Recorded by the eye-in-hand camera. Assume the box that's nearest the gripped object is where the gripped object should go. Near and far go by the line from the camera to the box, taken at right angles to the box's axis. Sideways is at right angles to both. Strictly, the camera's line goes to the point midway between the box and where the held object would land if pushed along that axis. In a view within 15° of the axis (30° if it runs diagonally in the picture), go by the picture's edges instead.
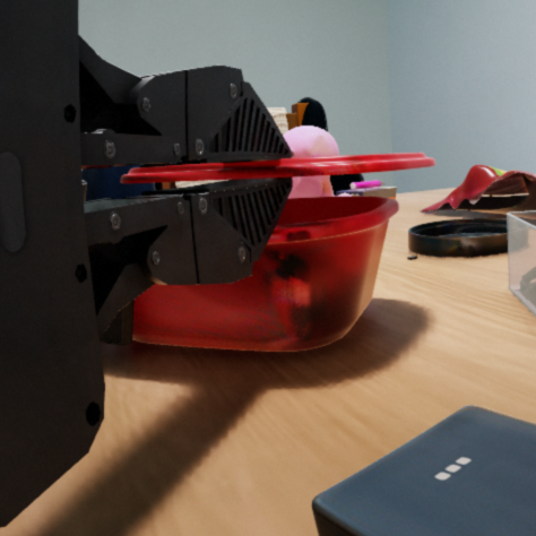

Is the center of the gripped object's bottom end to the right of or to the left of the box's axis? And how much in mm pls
right, 23.1 mm

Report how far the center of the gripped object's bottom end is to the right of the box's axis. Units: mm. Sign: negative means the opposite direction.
23.1

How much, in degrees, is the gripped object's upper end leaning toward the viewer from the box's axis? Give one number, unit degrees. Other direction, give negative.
0

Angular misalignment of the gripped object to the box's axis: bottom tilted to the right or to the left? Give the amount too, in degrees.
left, 1°

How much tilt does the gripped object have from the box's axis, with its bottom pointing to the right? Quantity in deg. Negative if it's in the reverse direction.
-1

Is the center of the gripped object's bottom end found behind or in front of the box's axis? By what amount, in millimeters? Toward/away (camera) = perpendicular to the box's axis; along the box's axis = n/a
Hard to tell from this view: probably between 12.0 mm in front and 11.0 mm behind. I'd look again from closer, or from another side.

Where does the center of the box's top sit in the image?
(230, 211)

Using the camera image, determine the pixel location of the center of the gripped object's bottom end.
(273, 173)

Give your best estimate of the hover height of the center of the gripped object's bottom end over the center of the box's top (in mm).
16.7 mm

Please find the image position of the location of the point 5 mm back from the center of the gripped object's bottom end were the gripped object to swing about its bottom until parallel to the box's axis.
(272, 163)

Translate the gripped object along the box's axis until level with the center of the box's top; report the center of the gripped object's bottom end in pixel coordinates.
(275, 207)
